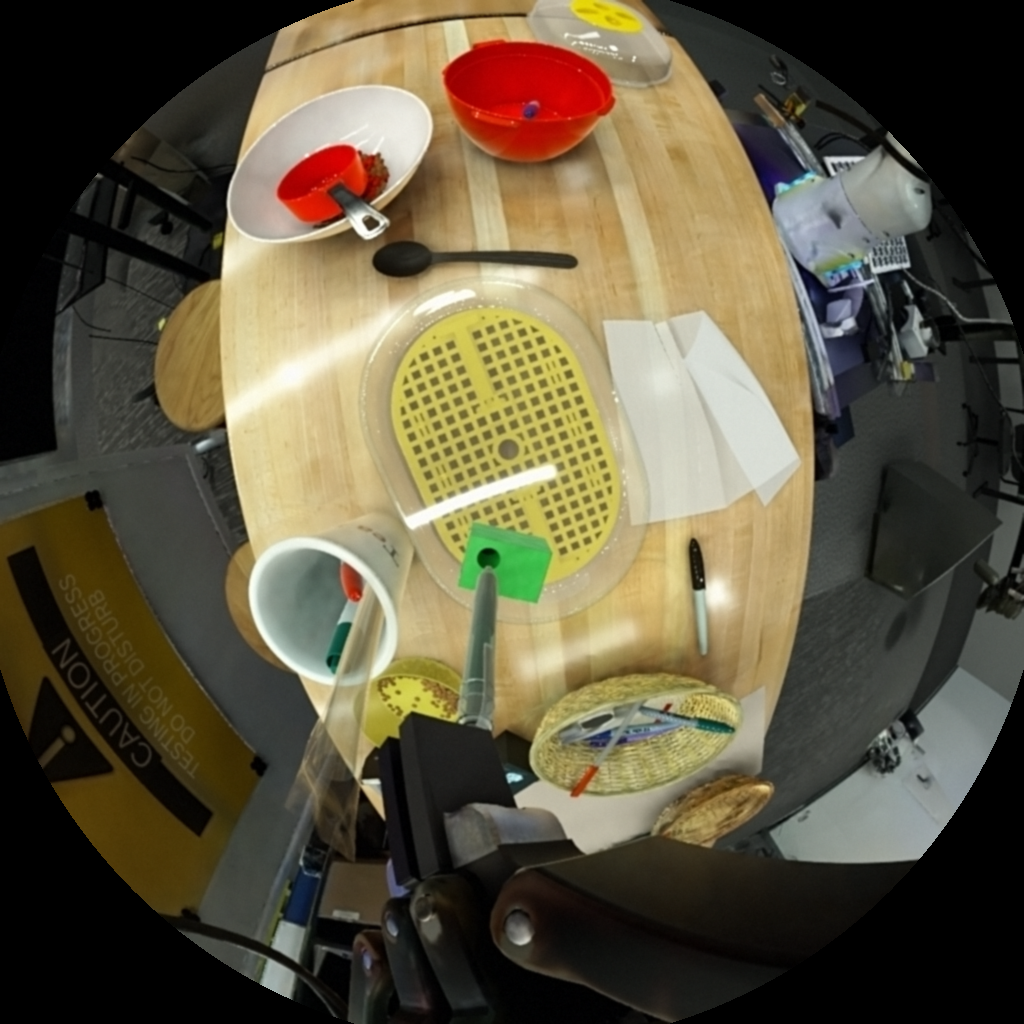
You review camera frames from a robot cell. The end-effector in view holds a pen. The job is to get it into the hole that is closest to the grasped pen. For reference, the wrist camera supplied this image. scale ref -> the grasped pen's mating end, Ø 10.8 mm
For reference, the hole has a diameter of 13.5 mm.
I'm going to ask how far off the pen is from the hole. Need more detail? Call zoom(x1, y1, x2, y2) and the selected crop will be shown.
zoom(440, 520, 540, 620)
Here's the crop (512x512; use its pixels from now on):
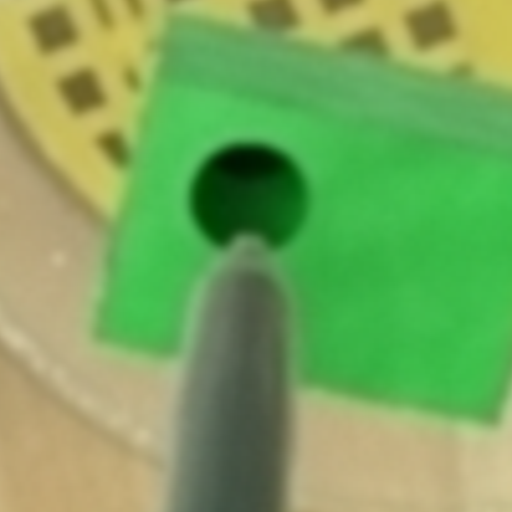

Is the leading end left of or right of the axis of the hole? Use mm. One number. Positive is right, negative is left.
0

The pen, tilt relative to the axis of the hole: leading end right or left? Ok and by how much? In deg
Right, 2°

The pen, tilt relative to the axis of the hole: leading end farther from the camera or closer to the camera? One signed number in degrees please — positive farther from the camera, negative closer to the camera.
0

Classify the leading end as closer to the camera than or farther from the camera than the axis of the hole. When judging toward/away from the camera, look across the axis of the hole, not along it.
Farther

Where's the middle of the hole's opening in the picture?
(249,199)

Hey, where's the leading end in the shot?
(249,245)

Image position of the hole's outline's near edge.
(249,141)

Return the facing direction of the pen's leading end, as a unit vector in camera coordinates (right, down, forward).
[-0.03, -0.22, 0.97]

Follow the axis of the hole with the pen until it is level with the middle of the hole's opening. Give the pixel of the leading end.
(249,237)

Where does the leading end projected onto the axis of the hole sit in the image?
(249,207)

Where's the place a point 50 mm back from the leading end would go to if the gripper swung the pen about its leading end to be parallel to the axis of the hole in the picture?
(248,457)

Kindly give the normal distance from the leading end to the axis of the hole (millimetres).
5 mm
